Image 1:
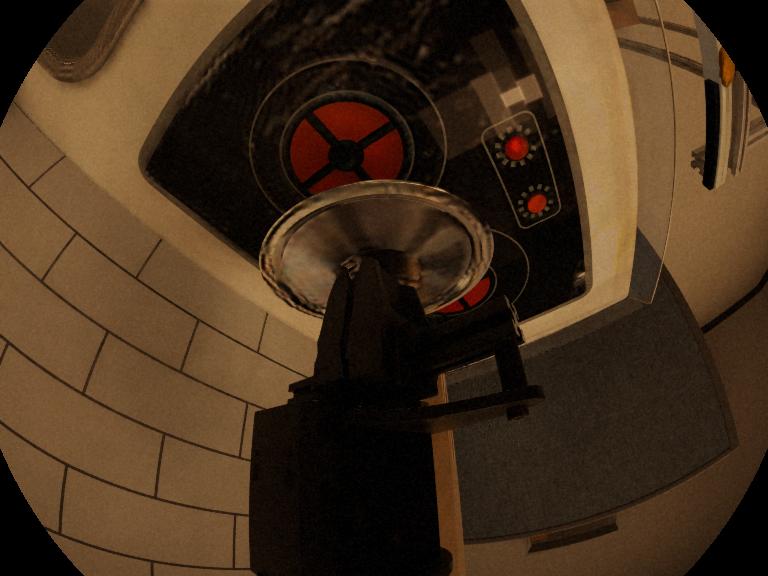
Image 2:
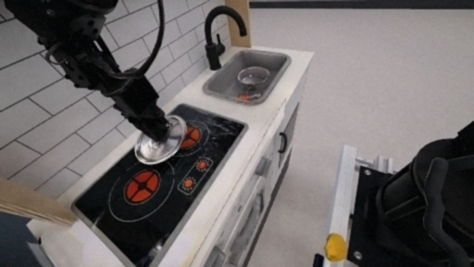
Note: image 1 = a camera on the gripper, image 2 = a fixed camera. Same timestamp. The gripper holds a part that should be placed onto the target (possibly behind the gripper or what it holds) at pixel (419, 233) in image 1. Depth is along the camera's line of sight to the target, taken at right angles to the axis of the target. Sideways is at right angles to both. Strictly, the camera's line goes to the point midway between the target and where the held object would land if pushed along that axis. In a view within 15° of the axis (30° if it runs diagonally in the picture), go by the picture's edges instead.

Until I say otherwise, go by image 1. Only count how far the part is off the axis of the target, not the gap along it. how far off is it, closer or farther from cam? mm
closer, 11.0 mm

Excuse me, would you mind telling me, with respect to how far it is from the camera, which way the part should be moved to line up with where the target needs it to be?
Farther from the camera

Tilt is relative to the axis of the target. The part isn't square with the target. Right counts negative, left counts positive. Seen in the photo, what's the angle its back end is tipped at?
-2.2°

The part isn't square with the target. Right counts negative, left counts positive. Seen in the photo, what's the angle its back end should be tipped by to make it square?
2.2°

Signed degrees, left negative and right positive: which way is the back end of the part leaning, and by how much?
+2.2°

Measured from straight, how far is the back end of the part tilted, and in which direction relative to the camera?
9.7°, away from the camera

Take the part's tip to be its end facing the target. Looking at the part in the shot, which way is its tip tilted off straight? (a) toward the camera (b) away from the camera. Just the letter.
a

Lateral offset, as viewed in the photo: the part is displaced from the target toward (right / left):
Left

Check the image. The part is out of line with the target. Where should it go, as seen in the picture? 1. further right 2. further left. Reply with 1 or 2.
1
